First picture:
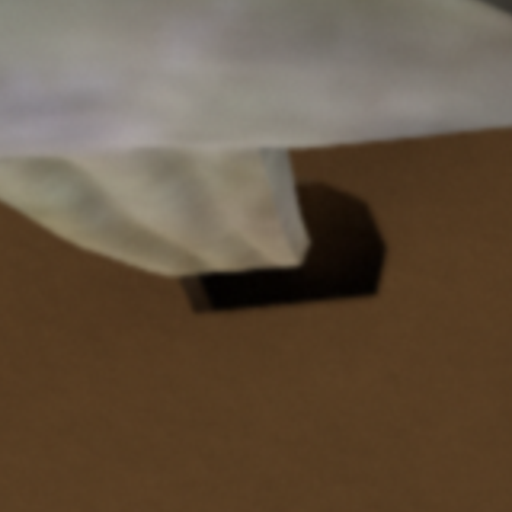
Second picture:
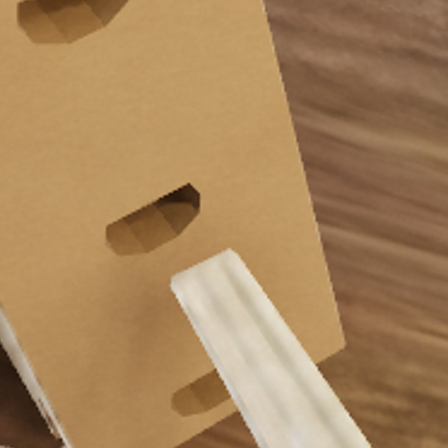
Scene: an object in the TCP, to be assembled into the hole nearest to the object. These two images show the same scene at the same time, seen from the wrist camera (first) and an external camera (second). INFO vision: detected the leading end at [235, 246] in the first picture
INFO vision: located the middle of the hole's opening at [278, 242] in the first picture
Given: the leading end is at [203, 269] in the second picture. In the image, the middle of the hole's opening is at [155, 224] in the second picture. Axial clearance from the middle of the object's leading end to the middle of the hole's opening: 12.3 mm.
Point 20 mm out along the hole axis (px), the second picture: [218, 311]
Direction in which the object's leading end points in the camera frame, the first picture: [0.03, 0.04, 1.00]
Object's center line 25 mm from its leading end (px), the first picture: [206, 226]
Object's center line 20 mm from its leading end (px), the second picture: [265, 369]

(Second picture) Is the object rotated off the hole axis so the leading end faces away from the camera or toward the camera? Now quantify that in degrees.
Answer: 0.8 deg toward
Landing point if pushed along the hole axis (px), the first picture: [256, 249]
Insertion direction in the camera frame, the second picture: [-0.57, -0.55, 0.61]
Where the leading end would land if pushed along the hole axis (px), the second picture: [165, 217]

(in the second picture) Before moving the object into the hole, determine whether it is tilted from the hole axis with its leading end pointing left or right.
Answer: Right

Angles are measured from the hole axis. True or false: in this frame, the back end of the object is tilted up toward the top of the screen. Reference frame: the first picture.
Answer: True

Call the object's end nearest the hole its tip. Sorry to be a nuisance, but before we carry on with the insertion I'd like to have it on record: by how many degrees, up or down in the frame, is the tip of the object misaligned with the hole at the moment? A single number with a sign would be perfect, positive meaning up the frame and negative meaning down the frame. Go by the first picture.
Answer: -1.8°

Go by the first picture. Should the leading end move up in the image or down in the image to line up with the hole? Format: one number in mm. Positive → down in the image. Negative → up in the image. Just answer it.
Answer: 0
